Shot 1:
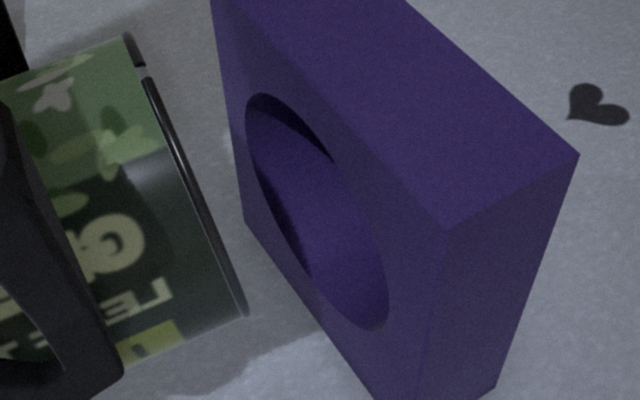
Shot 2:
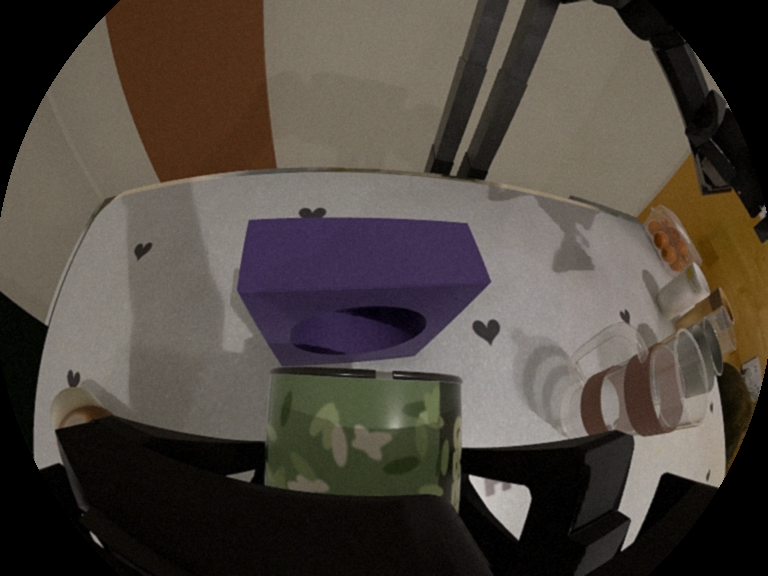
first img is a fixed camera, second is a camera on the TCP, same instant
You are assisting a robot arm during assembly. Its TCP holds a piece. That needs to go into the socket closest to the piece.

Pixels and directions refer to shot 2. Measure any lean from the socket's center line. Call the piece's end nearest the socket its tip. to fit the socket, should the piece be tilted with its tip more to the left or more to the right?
left

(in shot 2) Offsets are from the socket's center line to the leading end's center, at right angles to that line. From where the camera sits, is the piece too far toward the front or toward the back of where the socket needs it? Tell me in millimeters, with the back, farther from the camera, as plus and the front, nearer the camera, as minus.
-33.3 mm

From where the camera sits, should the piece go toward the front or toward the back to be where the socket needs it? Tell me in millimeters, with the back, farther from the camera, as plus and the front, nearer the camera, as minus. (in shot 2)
+33.3 mm

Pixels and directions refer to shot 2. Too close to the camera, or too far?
Too close.

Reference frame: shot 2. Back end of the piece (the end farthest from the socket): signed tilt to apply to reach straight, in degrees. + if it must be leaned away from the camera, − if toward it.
-4.9°

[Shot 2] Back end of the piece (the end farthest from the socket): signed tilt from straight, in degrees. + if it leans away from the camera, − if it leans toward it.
4.9°

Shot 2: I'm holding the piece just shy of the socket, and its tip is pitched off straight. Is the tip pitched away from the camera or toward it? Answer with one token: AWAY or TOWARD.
TOWARD
